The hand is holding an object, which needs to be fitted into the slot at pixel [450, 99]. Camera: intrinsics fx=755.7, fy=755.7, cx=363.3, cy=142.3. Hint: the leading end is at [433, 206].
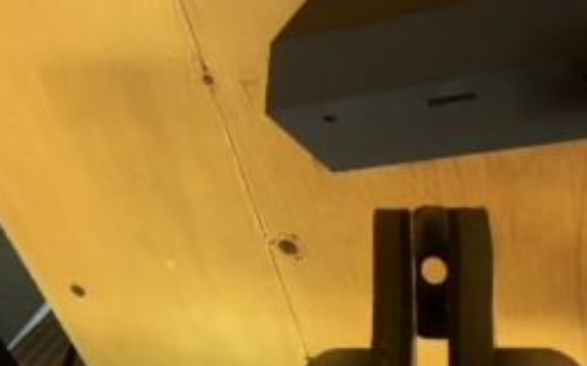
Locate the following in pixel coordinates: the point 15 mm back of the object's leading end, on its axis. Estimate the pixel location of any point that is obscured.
[434, 281]
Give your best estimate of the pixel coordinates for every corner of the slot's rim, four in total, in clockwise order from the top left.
[424, 100], [473, 92], [477, 98], [428, 106]
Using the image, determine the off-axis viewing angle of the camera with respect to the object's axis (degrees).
70
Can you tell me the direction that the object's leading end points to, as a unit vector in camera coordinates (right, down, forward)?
[0.03, -0.91, 0.41]
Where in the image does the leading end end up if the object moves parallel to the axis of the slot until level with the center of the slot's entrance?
[430, 71]
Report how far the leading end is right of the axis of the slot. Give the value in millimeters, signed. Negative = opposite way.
-4.3
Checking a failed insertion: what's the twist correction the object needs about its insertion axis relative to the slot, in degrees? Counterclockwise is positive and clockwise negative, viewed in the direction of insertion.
27°
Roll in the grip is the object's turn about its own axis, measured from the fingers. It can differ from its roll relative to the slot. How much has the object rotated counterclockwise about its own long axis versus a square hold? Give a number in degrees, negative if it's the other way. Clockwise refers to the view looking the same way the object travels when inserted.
-10
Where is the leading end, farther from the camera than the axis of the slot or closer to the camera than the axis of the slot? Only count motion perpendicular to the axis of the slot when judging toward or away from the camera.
Closer
